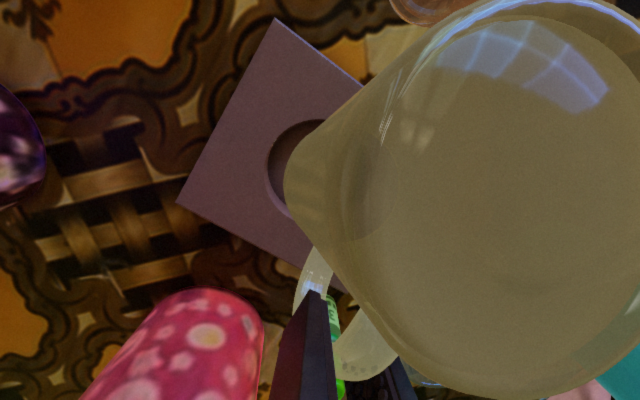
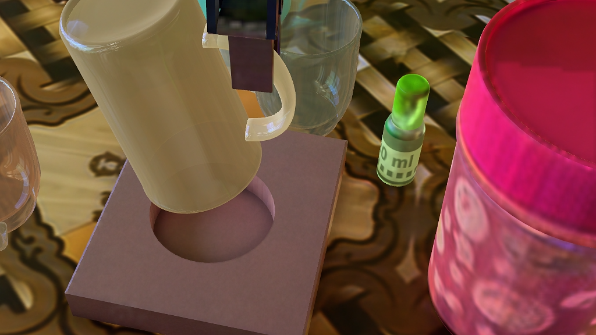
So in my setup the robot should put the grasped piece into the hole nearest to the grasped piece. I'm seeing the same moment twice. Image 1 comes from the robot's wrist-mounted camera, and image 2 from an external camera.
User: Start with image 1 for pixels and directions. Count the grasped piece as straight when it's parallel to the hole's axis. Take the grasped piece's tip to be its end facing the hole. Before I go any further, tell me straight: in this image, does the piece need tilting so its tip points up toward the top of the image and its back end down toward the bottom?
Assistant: Yes
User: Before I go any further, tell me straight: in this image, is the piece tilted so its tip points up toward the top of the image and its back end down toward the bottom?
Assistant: No
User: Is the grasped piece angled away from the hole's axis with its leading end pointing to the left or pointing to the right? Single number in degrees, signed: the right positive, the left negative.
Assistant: -7
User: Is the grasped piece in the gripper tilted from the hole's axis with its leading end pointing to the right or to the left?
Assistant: left
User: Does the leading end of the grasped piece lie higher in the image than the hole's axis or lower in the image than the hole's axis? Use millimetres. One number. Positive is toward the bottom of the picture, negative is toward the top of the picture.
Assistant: -0.4
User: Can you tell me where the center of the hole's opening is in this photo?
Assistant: (318, 175)
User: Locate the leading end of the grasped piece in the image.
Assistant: (344, 185)
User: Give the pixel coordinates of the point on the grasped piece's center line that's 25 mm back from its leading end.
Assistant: (357, 186)
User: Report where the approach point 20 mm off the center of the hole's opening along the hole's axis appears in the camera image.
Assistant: (320, 182)
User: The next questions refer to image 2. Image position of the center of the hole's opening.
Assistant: (212, 210)
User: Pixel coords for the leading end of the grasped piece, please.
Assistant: (202, 164)
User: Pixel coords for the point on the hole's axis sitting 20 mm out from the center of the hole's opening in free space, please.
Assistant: (210, 191)
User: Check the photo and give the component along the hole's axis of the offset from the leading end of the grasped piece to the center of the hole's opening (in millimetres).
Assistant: 29.3
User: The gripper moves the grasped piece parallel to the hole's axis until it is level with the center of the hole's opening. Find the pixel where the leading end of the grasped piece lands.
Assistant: (204, 193)
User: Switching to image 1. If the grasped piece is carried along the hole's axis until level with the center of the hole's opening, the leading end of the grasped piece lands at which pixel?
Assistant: (338, 175)
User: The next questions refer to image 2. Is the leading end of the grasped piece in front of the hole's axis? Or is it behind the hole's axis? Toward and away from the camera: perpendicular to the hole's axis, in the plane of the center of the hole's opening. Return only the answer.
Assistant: behind
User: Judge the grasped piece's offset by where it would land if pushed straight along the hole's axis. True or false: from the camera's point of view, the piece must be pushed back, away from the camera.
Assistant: False
